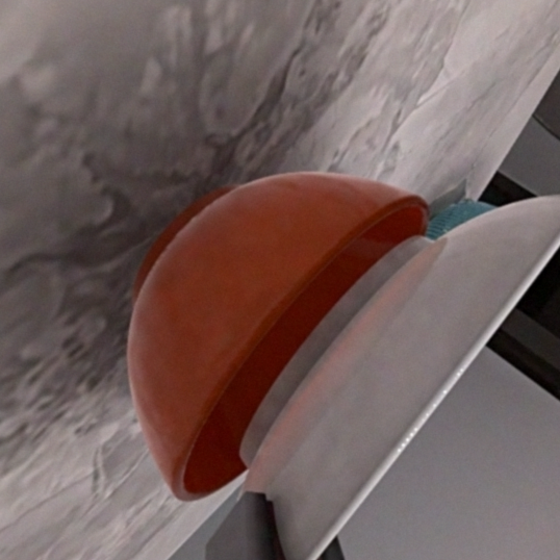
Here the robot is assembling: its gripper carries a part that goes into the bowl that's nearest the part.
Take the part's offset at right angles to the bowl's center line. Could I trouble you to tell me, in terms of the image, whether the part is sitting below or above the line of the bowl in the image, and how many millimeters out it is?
Above, 5 mm

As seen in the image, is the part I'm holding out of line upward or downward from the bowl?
upward

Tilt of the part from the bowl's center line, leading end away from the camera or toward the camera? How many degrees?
toward, 1°

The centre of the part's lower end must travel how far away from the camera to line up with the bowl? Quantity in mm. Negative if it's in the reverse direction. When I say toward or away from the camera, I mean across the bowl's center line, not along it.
0

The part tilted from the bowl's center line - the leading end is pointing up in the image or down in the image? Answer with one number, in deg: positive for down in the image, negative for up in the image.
0
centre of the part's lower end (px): [339, 348]
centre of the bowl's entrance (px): [319, 353]
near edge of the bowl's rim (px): [276, 322]
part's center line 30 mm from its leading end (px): [415, 411]
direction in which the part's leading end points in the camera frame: [-0.76, -0.60, 0.24]
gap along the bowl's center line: 4 mm
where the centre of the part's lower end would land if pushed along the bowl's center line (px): [329, 341]
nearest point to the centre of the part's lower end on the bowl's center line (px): [329, 360]
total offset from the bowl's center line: 5 mm
